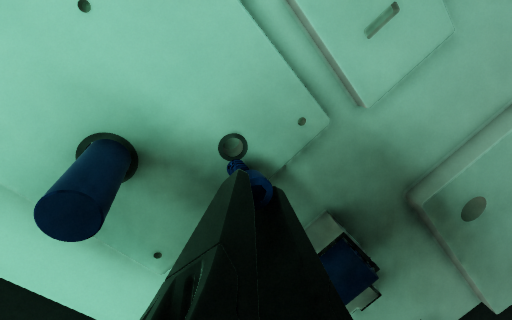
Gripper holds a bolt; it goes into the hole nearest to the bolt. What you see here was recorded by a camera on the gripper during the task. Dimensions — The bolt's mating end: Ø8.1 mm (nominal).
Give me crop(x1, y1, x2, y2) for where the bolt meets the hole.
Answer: crop(180, 120, 300, 240)
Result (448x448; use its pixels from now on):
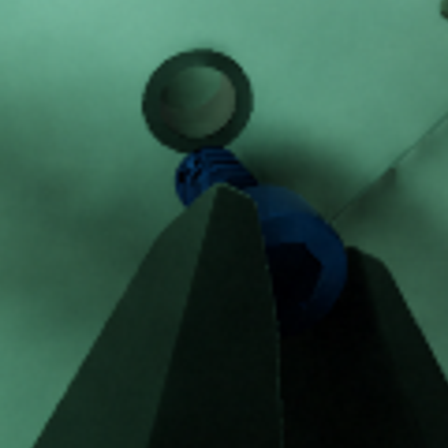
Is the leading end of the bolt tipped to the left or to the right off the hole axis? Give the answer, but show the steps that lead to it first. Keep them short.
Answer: Leading end at x=207, y=177
20 mm back along its center line: x=258, y=242
If it were straight, that would be at x=239, y=259
The difference has a component of 23.7 px to the right
At about 10.19 px/mm, that's 23.7 / 10.19 = 2.3 mm
Its tail end leans asin(2.3 / 20) = 7° that way, so its leading end points to the left
Final answer: left
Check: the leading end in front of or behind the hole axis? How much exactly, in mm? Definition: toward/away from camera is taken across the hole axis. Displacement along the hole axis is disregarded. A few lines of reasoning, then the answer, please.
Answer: Leading end at x=207, y=177, hole at x=198, y=103
Gap along the axis ≈ 1.7 mm
Pushed straight in, it lands at x=204, y=171
Its miss has a component of 65.3 px away from the viewer
Scale that way ≈ 7.95 px/mm
Offset = 65.3 / 7.95 = 8.2 mm
Final answer: 8.2 mm behind
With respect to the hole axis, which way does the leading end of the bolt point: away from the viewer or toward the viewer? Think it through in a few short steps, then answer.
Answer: If it were straight, the bolt would be seen about 26° from end-on
It's seen about 24° from end-on
Its tail end leans 26 - 24 = 2° toward the viewer, so its leading end points away from the viewer
Final answer: away
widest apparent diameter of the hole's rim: 78 px
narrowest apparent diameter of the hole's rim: 71 px
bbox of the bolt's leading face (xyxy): [173, 143, 240, 209]
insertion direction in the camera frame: [-0.22, -0.38, 0.90]
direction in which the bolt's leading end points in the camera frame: [-0.32, -0.30, 0.90]
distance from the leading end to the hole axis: 8.5 mm
